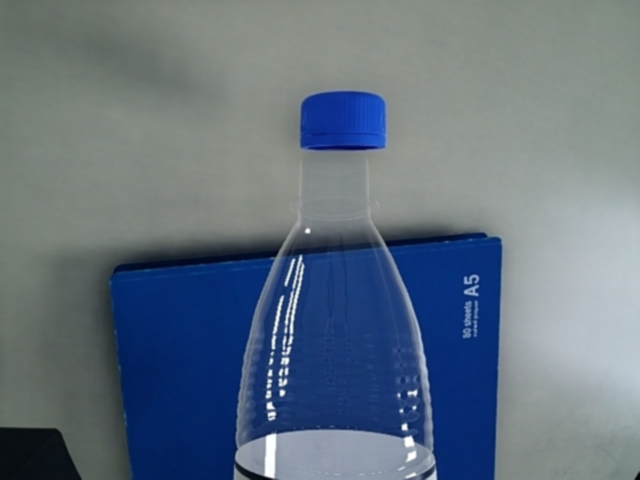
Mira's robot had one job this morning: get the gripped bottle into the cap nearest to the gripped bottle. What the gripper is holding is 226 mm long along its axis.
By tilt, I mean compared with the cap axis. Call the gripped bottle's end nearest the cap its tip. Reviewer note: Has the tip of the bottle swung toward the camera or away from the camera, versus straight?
The tip has swung 21° away from the camera.
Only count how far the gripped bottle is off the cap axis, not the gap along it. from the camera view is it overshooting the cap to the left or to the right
to the left
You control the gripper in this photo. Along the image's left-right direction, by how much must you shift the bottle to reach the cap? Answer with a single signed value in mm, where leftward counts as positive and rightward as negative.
-3.3 mm
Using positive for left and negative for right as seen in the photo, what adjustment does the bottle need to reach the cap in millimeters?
-3.3 mm
